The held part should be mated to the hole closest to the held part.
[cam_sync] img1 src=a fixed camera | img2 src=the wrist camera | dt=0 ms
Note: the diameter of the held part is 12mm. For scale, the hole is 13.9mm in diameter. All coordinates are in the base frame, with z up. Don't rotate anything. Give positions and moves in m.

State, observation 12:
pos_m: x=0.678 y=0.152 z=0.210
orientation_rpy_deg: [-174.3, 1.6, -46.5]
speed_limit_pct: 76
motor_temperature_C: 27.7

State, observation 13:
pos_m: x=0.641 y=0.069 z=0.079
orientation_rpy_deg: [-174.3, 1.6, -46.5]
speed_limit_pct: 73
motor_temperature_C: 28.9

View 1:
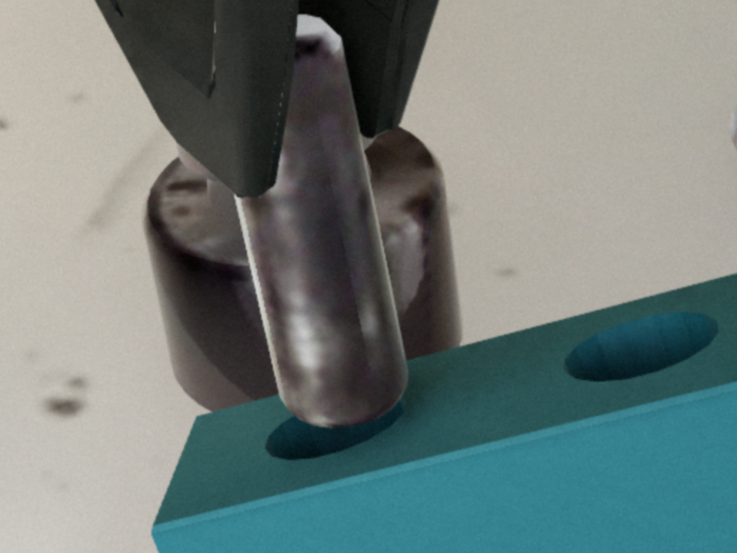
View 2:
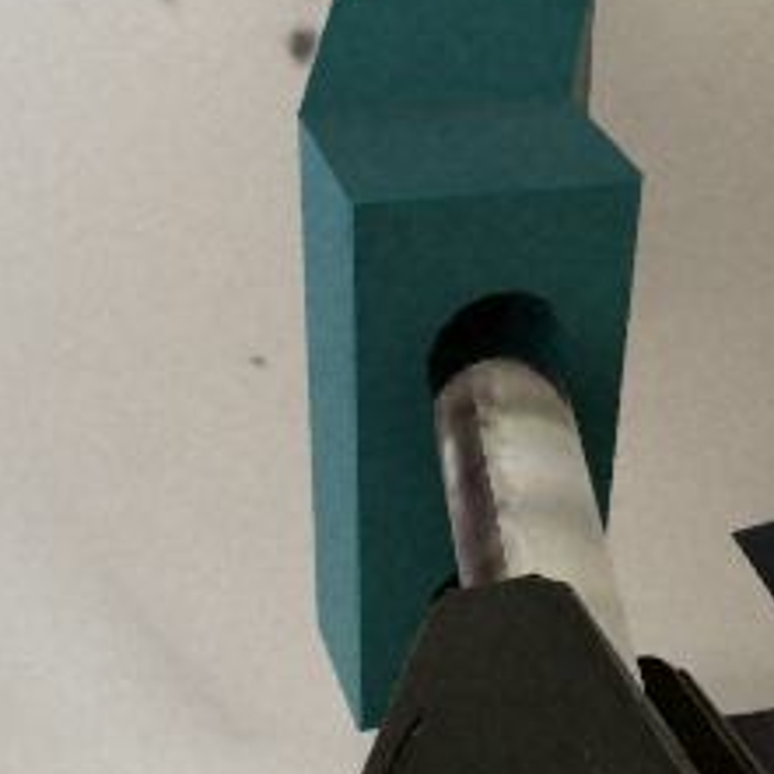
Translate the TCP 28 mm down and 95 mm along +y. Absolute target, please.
x=0.641 y=0.164 z=0.051
